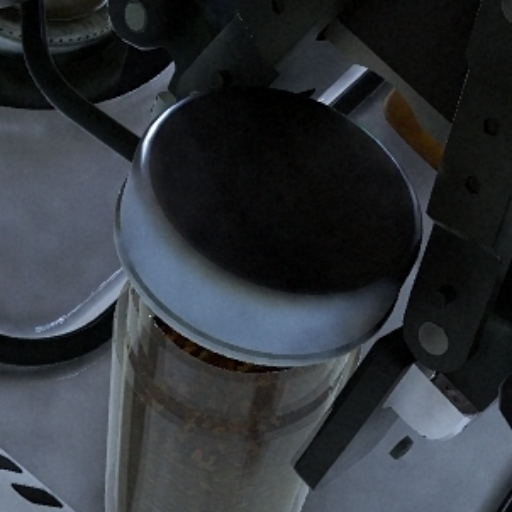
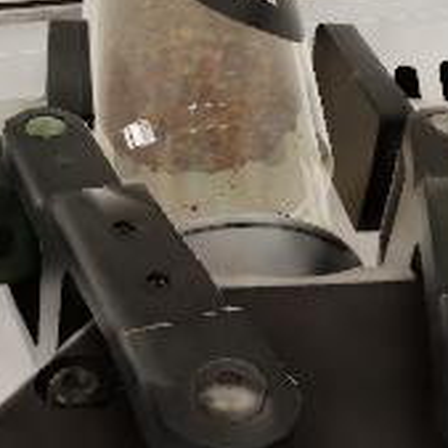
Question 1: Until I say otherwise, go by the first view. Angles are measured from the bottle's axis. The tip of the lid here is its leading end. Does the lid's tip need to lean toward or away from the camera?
It needs to lean away from the camera.
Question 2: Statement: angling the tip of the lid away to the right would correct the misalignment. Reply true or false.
true
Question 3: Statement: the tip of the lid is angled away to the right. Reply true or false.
false
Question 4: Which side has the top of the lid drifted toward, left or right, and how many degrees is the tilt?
Right, 7°
